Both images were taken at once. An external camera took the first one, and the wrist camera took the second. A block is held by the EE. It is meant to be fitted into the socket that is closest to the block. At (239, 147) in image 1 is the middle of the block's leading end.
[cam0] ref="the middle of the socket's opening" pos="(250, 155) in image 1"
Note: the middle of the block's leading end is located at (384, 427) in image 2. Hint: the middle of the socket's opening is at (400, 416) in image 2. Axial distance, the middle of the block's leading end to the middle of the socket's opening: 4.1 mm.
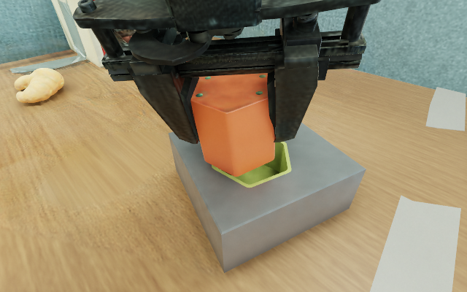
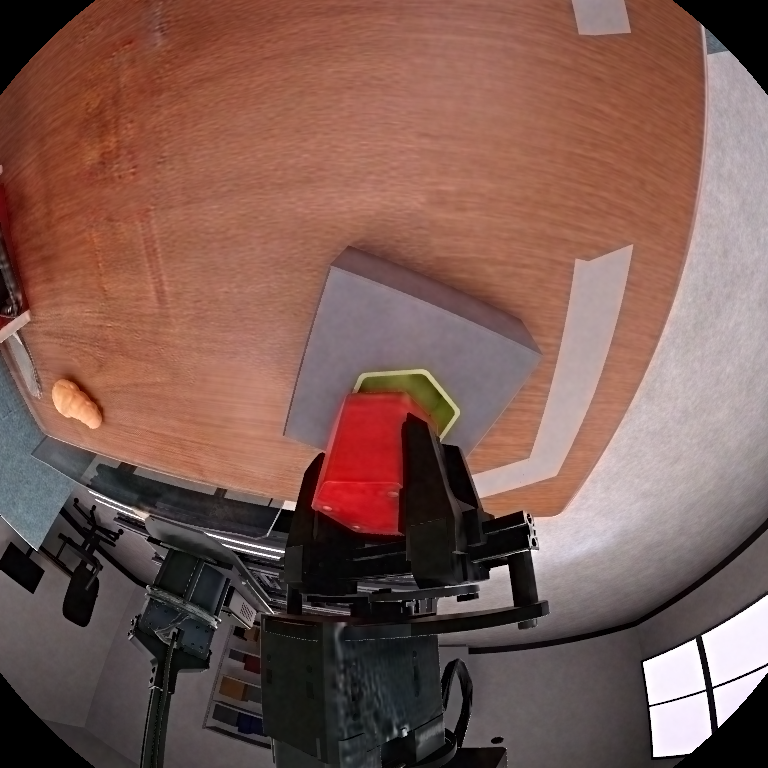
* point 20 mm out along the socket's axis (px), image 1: (251, 125)
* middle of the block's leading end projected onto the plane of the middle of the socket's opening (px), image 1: (239, 152)
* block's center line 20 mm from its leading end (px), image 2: (378, 467)
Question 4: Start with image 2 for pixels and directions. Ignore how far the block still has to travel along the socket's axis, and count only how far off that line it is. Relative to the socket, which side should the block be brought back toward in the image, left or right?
Right
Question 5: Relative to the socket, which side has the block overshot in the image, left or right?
Left
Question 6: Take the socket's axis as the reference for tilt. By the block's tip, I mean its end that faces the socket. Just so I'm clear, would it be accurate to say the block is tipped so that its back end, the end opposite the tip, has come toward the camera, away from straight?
No
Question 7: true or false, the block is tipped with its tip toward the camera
true
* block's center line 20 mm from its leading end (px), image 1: (235, 118)
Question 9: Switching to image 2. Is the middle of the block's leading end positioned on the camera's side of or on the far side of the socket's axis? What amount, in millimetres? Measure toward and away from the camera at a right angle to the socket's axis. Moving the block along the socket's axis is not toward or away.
3.2 mm to the far side
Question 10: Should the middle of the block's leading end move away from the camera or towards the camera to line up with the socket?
towards
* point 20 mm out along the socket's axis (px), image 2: (397, 451)
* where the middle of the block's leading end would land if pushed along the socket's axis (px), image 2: (385, 420)
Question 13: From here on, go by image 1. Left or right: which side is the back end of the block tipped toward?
Left
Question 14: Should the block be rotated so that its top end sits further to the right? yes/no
yes
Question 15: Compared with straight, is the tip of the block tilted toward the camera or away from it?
The tip is tilted 4.3° away from the camera.
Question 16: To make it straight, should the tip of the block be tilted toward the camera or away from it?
The tip should be tilted 4.3° toward the camera.
